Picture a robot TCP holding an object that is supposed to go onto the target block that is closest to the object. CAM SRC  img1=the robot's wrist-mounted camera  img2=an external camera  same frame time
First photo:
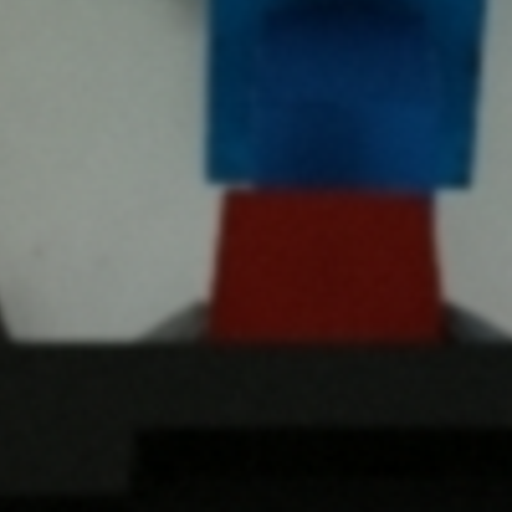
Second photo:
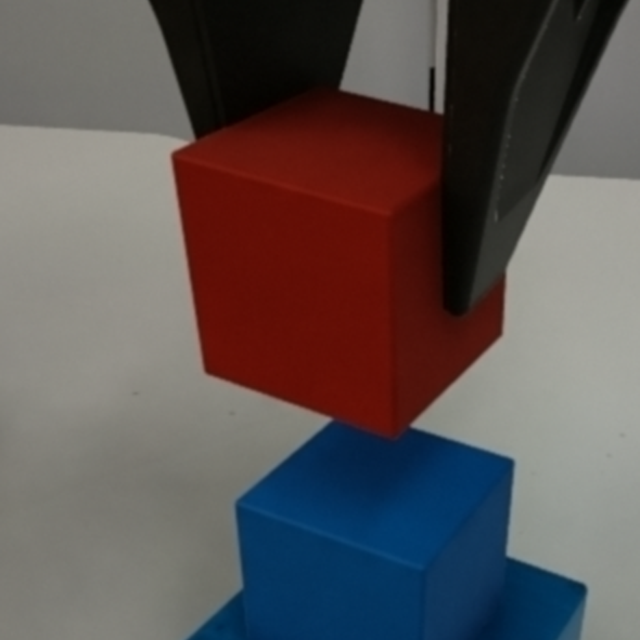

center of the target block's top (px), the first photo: (344, 187)
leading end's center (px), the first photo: (322, 272)
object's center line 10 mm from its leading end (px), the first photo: (321, 332)
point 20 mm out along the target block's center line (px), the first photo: (345, 282)
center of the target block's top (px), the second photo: (381, 477)
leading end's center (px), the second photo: (360, 354)
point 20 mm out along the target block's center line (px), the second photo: (381, 351)
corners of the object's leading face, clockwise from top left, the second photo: (202, 375), (332, 283), (504, 336), (395, 443)
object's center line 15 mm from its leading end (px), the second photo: (355, 250)
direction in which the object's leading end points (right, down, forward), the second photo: [-0.07, 0.78, 0.62]
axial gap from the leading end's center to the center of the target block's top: 18.4 mm
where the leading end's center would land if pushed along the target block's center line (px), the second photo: (361, 470)
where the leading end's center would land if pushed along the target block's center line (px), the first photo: (323, 186)
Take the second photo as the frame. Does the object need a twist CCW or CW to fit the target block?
It needs a 1.9° twist CCW.
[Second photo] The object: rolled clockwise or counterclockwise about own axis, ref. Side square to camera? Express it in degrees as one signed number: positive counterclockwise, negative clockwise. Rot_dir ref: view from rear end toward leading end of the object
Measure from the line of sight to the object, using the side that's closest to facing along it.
-33.9
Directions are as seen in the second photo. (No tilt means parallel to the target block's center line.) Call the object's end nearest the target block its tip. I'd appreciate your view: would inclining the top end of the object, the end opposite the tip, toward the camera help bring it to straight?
No
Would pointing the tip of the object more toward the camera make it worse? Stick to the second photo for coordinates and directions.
No
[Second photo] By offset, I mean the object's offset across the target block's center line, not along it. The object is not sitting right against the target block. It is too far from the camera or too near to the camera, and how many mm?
Too far from the camera, by 1.9 mm.
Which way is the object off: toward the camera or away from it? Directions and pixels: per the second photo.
Away from the camera, 1.9 mm.
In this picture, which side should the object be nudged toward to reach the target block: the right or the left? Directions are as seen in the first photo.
It should be nudged toward the right.
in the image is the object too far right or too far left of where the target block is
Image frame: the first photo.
too far left
